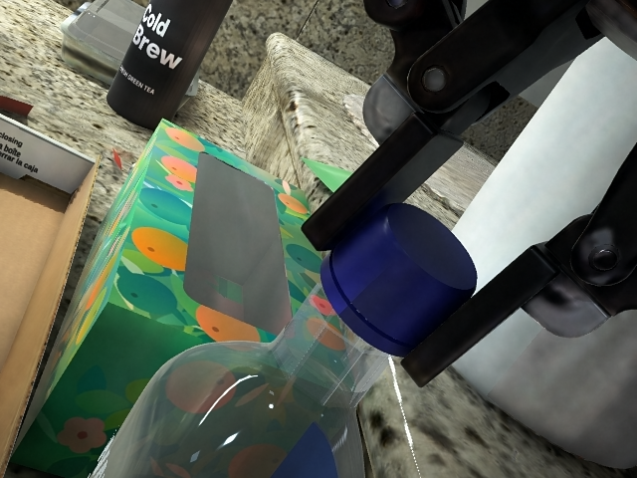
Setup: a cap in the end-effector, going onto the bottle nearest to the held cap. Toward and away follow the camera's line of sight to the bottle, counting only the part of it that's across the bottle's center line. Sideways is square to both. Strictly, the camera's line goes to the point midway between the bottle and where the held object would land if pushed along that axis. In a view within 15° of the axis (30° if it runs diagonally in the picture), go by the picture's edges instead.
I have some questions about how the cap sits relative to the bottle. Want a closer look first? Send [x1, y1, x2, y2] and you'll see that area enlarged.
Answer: [240, 200, 470, 430]
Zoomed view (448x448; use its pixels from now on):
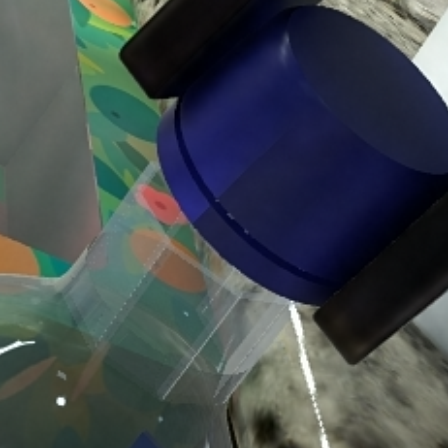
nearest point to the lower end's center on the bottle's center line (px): (247, 198)
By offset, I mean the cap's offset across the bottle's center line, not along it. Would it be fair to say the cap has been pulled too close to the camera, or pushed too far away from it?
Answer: pushed
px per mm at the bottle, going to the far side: 3.5
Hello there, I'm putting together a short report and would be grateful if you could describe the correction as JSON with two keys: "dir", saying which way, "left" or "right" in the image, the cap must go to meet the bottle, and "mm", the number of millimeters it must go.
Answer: {"dir": "left", "mm": 1}
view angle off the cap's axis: 58°
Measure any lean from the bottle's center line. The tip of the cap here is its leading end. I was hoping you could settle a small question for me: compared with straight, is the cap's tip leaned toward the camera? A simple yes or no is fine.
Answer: No
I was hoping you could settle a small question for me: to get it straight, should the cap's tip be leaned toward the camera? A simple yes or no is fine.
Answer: Yes
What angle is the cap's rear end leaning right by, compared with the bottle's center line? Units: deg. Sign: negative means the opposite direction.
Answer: 7
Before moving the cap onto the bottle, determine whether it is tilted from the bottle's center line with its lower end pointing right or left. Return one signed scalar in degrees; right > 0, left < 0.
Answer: -7
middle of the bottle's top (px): (223, 231)
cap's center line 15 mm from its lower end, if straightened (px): (330, 105)
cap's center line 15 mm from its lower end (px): (339, 122)
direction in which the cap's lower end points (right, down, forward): [-0.56, 0.65, 0.51]
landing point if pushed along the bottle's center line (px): (236, 233)
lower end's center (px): (260, 201)
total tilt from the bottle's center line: 12°
